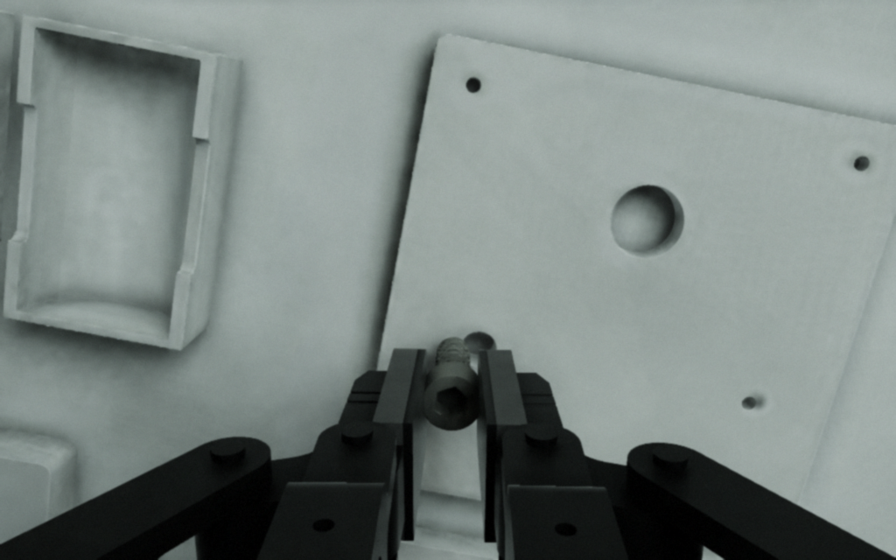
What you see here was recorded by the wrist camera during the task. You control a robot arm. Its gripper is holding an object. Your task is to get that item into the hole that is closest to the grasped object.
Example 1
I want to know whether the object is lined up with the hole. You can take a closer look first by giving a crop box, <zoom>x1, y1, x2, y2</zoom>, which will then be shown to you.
<zoom>380, 310, 510, 440</zoom>
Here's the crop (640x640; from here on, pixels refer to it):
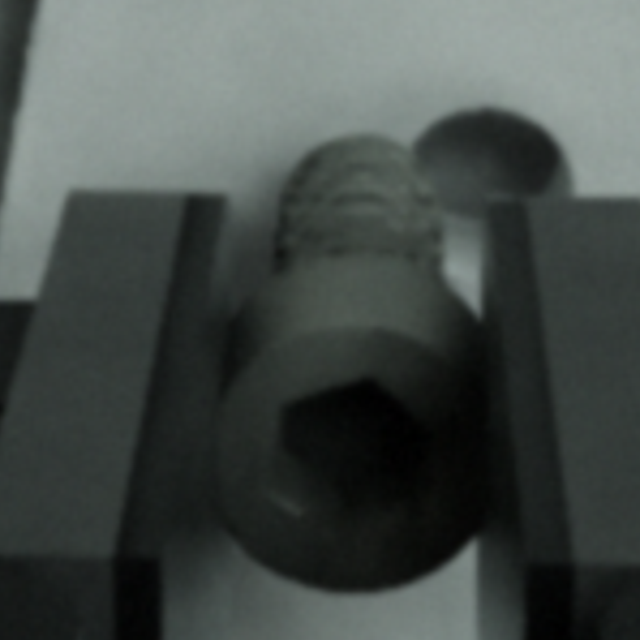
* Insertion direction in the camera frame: [0.01, -0.23, 0.97]
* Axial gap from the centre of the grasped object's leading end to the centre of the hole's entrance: 3.2 mm
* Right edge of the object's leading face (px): [444, 207]
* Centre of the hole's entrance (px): [484, 195]
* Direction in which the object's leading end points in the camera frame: [0.02, -0.28, 0.96]

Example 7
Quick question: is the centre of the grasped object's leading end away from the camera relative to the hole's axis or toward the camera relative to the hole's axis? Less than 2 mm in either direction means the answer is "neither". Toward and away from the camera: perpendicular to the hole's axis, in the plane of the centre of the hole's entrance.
neither
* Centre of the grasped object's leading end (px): [361, 211]
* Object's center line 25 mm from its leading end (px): [354, 433]
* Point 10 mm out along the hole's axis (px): [490, 263]
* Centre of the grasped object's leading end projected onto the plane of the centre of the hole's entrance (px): [361, 190]

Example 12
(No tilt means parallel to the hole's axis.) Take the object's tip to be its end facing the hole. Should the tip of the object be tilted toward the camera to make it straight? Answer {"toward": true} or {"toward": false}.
{"toward": false}

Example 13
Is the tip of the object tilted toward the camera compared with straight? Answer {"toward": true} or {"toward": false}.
{"toward": true}

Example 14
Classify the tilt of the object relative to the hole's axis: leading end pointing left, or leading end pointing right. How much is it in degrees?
Right, 1°
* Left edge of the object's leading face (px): [278, 214]
